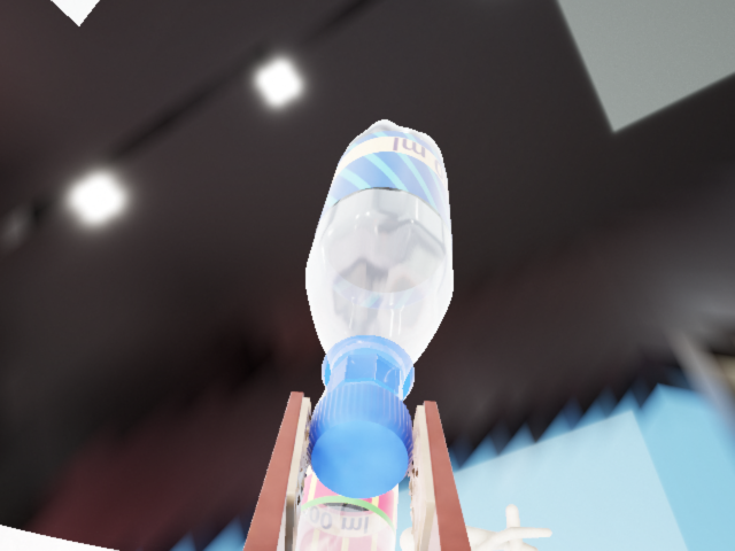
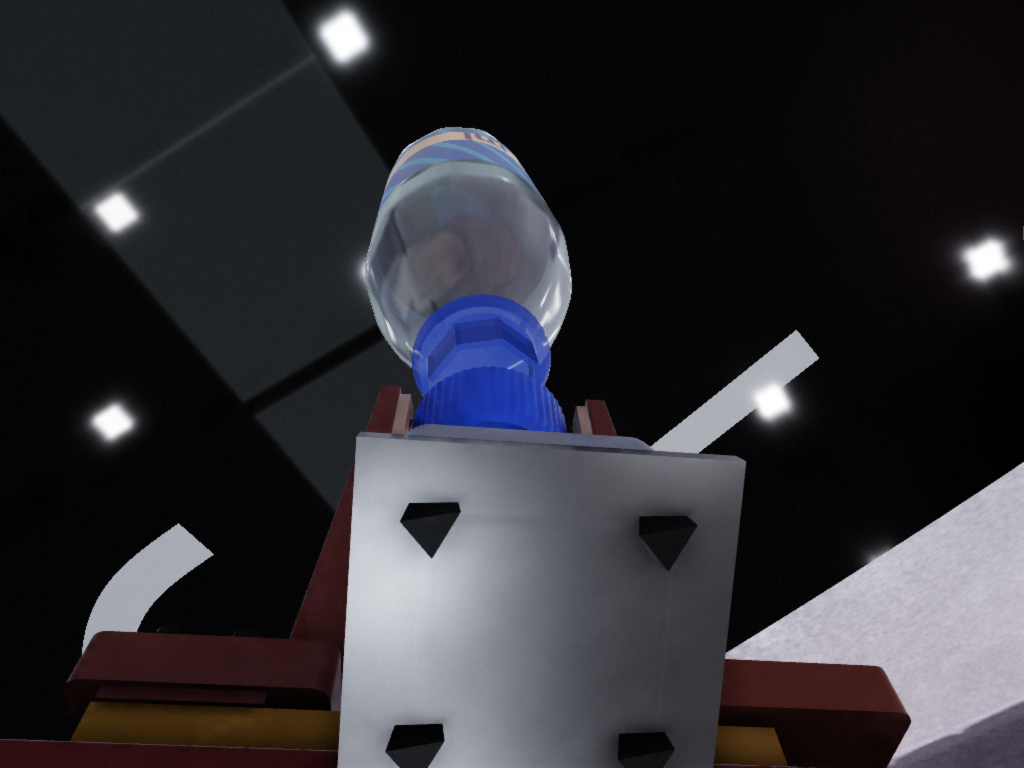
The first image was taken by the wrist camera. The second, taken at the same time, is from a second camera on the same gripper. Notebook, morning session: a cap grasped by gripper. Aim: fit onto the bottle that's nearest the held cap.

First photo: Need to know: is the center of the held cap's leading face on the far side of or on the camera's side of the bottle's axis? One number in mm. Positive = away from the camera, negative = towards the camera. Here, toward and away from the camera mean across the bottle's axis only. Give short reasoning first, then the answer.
The first photo: leading end at (361, 426), bottle at (363, 406)
The second photo: leading end at (489, 432), bottle at (486, 392)
Let g be the gap along the axis, d the offset away from the first photo's camera, and s the offset to the right in the first photo
s ≈ -0.1 mm
In the first photo it looks 5.7 mm out along the axis: 0.66 g + 0.75 d = 5.7
In the second photo it looks 7.9 mm out along the axis: 0.44 g - 0.88 d - 0.21 s = 7.9
Solving: g = 12.0 mm, d = -3.0 mm
Answer: -3.0

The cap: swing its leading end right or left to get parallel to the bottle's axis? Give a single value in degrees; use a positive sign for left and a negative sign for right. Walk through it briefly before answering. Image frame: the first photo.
Leading end at (361, 426)
10 mm back along its center line: (360, 447)
If it were straight, that would be at (358, 450)
The difference has a component of 1.7 px right
At about 3.48 px/mm, that's 1.7 / 3.48 = 0.5 mm
Its tail end leans asin(0.5 / 10) = 3° that way, so its leading end points left
Answer: -3

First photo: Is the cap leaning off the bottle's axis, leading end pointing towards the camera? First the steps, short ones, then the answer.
If it were straight, the cap would be seen about 43° from end-on
It's seen about 36° from end-on
Its tail end leans 43 - 36 = 7° towards the camera, so its leading end points away from the camera
Answer: no
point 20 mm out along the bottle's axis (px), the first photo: (358, 452)
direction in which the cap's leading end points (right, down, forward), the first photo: [0.02, -0.40, 0.92]
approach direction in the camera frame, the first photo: [0.08, -0.50, 0.86]
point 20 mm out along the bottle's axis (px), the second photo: (493, 438)
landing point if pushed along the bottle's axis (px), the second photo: (485, 405)
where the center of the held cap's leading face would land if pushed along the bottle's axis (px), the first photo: (364, 399)

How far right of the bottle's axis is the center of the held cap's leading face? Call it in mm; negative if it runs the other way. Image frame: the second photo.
-0.6
